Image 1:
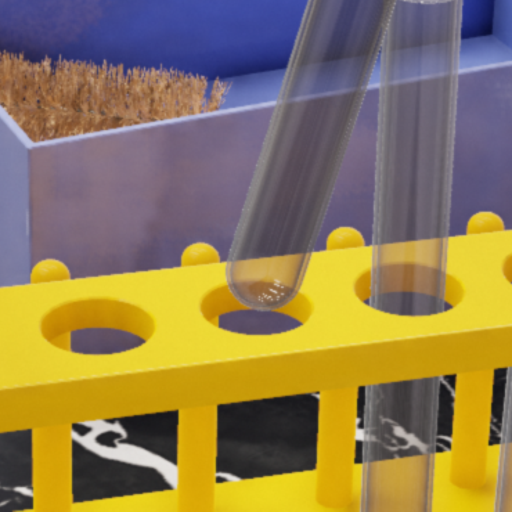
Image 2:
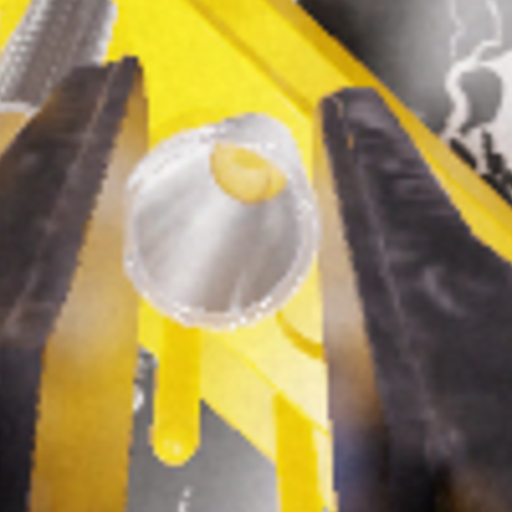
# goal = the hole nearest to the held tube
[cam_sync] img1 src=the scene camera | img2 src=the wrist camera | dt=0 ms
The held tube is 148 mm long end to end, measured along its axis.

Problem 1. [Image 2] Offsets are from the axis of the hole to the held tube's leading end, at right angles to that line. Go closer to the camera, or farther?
Farther.
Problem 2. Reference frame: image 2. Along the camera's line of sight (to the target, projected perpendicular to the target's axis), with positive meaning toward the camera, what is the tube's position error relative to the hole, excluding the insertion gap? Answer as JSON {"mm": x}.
{"mm": 4.1}
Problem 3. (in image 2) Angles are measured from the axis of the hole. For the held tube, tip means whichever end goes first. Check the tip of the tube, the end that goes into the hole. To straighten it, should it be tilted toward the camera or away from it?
Toward the camera
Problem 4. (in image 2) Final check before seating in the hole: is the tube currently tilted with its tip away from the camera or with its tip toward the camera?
It is tilted with its tip 14° away from the camera.
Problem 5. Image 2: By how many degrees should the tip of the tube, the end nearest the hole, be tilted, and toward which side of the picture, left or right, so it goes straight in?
2° to the left
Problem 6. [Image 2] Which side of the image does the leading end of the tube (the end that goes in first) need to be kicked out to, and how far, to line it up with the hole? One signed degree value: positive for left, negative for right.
2°
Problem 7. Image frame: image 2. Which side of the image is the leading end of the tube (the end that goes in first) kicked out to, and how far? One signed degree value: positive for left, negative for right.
-2°
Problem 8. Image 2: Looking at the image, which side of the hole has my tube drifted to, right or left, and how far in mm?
Right, 8.0 mm
